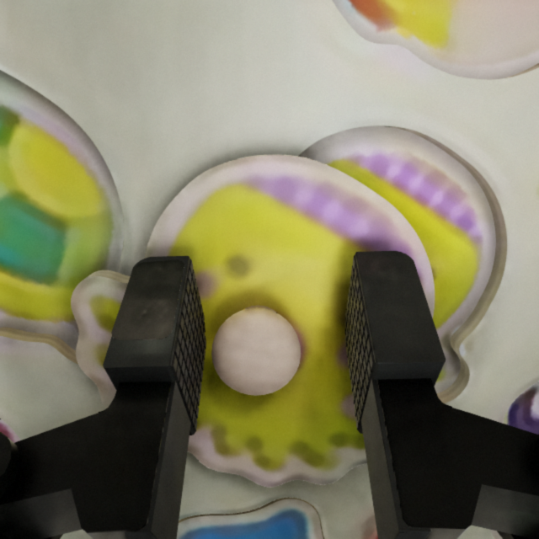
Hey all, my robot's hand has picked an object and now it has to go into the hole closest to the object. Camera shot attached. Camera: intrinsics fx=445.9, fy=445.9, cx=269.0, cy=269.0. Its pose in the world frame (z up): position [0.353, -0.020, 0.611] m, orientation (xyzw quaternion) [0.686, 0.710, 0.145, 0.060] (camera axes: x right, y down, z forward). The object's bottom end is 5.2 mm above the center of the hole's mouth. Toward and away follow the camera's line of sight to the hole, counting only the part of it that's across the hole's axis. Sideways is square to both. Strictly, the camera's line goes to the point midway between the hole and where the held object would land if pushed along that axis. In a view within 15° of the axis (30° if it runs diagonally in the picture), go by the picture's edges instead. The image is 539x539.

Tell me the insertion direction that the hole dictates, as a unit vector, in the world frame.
[0.00, 0.00, -1.00]
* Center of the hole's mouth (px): (355, 301)
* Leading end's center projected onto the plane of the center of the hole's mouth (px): (255, 325)
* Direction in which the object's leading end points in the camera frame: [0.01, -0.28, 0.96]
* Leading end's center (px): (258, 337)
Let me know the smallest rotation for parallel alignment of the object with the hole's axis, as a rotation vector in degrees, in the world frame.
[-7, 1, 0]
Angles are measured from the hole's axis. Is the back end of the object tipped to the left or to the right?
left
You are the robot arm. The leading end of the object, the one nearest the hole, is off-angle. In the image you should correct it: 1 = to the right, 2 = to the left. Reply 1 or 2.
2
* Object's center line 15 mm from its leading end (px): (254, 383)
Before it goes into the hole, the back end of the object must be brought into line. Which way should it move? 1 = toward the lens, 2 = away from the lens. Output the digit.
2
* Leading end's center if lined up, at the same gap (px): (364, 312)
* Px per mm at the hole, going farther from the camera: 4.9
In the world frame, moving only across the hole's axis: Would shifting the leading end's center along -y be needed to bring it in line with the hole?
No
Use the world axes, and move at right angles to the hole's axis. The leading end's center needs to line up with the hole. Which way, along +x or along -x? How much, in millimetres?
-x, 5 mm
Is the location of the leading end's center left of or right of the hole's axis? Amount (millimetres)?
Left, 18 mm
